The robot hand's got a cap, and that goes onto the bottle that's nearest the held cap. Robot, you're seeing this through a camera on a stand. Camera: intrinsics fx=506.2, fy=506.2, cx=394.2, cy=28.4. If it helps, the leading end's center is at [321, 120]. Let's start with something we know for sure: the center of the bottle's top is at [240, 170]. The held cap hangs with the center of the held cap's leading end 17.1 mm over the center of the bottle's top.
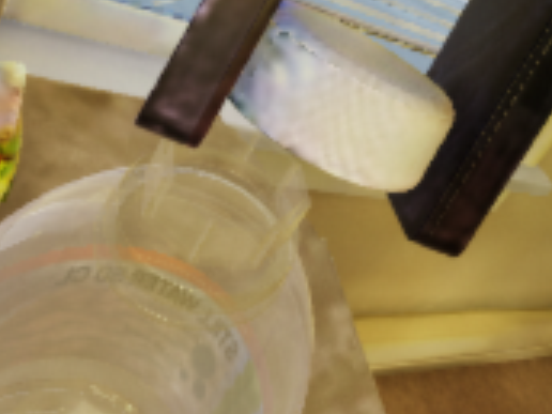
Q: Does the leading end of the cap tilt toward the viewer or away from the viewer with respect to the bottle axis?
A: toward

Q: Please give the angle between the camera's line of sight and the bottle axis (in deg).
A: 53°

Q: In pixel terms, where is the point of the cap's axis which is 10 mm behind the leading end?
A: [360, 55]

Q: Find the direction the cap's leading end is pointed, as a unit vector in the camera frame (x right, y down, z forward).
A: [-0.51, 0.86, 0.08]

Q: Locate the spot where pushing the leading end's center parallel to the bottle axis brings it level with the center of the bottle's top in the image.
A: [262, 214]

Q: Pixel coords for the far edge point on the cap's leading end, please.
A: [333, 94]

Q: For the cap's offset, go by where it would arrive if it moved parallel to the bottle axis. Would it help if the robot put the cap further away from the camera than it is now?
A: Yes

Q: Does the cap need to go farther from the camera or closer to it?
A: Farther from the camera, by 5.8 mm.

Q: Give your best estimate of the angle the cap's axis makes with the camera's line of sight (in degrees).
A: 73°

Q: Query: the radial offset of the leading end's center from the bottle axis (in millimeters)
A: 8.4 mm
